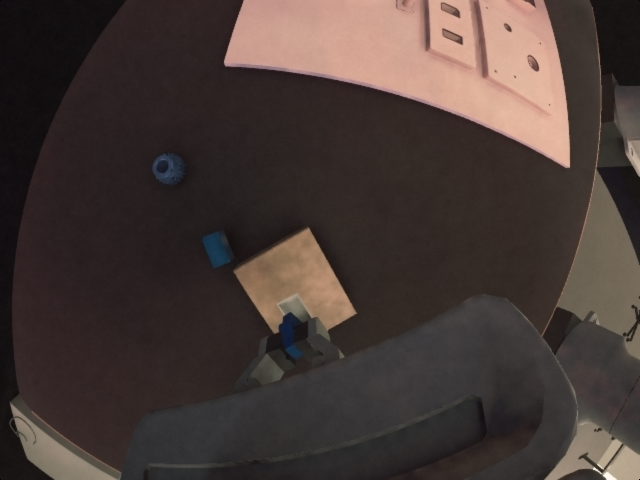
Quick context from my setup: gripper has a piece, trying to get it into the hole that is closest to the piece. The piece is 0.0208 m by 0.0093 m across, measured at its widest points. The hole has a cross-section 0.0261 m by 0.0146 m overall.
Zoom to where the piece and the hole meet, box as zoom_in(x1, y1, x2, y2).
zoom_in(250, 240, 360, 350)
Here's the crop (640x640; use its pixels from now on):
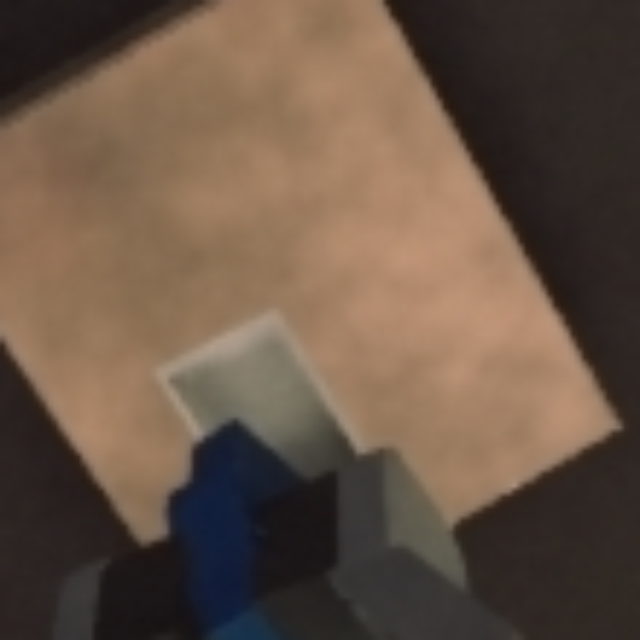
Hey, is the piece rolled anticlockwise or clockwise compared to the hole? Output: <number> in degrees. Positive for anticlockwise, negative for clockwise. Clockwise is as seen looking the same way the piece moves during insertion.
+12
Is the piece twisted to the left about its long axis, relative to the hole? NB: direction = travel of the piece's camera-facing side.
Yes
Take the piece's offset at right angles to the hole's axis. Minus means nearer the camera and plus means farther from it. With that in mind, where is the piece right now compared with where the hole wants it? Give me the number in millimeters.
-2.4 mm
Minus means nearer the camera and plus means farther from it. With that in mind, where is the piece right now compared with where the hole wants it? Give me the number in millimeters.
-2.4 mm
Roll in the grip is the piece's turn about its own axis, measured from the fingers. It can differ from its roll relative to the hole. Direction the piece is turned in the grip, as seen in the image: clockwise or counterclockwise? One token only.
counterclockwise
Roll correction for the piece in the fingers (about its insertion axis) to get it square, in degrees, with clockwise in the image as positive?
12°
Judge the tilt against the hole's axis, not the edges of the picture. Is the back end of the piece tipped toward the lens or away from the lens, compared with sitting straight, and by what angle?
Away from the lens, 14°
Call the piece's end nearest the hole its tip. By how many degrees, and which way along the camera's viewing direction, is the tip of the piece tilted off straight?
14° toward the camera
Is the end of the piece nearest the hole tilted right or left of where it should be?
right
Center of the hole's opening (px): [276, 436]
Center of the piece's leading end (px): [269, 480]
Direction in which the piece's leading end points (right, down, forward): [-0.05, -0.38, 0.93]
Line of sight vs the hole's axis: 23°
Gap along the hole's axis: 17.4 mm
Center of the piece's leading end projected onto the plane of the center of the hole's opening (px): [260, 421]
